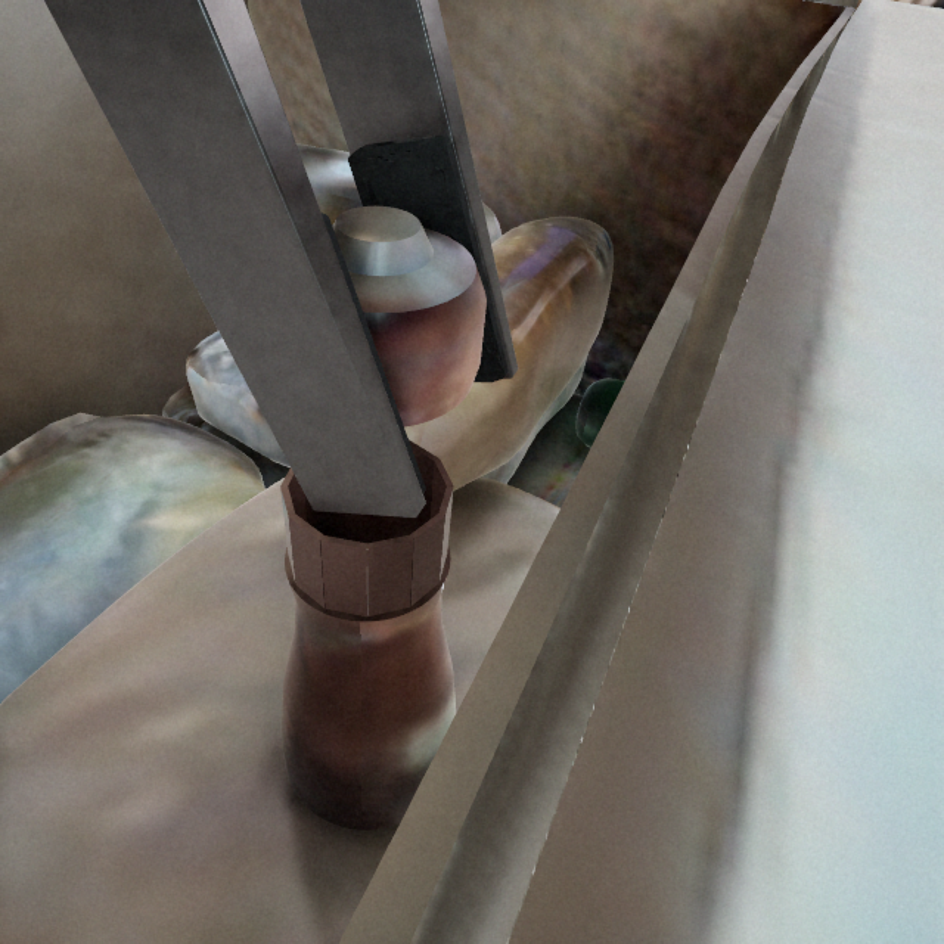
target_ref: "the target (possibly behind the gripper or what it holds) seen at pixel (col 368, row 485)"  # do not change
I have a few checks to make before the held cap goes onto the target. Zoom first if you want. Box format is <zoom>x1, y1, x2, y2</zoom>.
<zoom>90, 200, 590, 700</zoom>
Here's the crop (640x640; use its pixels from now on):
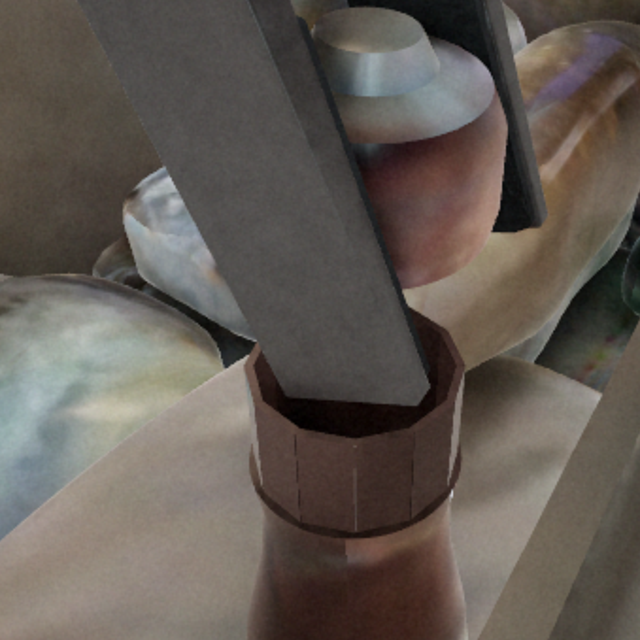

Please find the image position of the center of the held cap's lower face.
[370, 215]

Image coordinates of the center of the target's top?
[357, 364]

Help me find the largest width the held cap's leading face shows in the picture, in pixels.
250 px

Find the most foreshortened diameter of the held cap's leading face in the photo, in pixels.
141 px

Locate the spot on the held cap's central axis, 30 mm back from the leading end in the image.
[369, 32]

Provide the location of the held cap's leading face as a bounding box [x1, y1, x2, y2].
[243, 151, 492, 293]

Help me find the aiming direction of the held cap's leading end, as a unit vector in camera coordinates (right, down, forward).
[-0.08, 0.74, 0.67]

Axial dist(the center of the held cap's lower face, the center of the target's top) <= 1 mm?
no

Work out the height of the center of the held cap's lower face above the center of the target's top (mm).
18.7 mm

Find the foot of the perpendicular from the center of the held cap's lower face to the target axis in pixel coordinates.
[356, 270]

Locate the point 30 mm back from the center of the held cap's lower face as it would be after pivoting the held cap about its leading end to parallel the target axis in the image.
[371, 30]

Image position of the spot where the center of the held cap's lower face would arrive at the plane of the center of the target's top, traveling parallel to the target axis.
[370, 307]

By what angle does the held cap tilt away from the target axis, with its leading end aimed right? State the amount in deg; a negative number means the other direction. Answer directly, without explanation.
+0.6

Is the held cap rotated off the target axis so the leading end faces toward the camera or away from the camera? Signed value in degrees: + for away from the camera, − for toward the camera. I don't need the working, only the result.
+1.3

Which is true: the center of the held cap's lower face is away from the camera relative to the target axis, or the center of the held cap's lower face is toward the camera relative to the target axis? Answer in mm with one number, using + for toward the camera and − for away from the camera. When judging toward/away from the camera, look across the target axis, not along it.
-14.5

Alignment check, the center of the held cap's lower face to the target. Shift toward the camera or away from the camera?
toward
